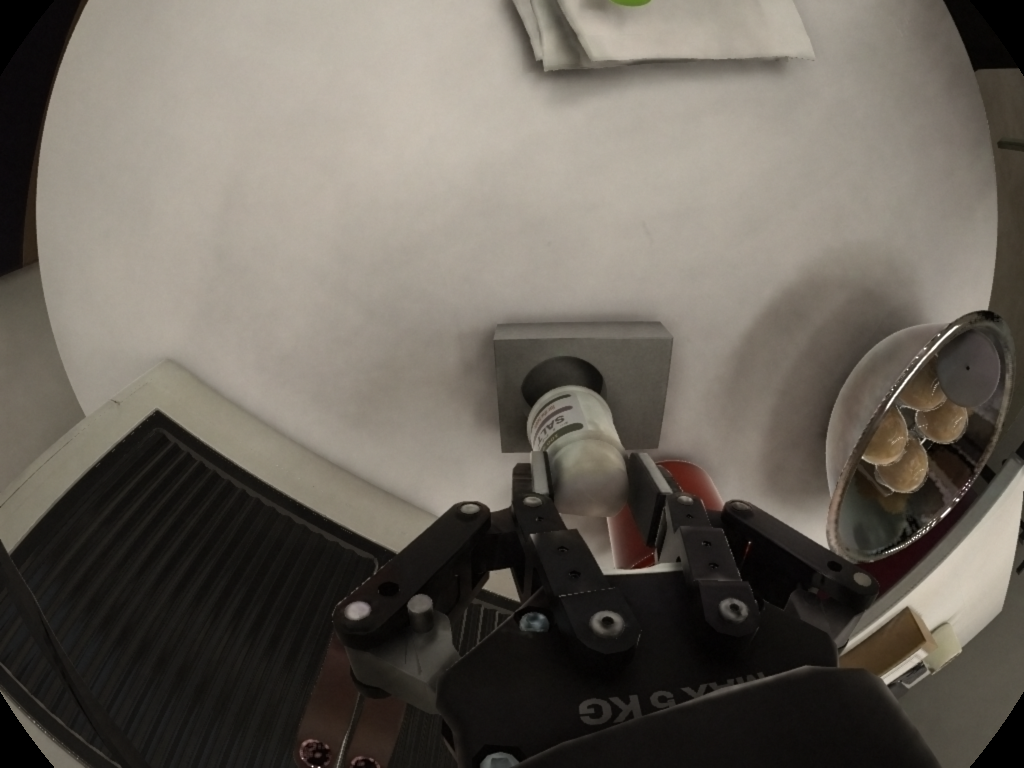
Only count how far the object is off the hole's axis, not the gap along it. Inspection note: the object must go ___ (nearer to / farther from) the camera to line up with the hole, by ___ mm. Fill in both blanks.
Nearer to, 14.1 mm
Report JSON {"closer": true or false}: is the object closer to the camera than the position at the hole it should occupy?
{"closer": false}
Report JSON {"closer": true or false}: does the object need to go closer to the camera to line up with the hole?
{"closer": true}
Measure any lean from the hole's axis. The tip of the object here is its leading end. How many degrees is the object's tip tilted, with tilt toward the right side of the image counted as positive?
-5°
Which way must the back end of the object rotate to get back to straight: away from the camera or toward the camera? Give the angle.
Away from the camera, 8°
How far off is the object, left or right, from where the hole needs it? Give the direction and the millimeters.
1.1 mm right
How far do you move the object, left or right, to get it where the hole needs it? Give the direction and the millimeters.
1.1 mm left
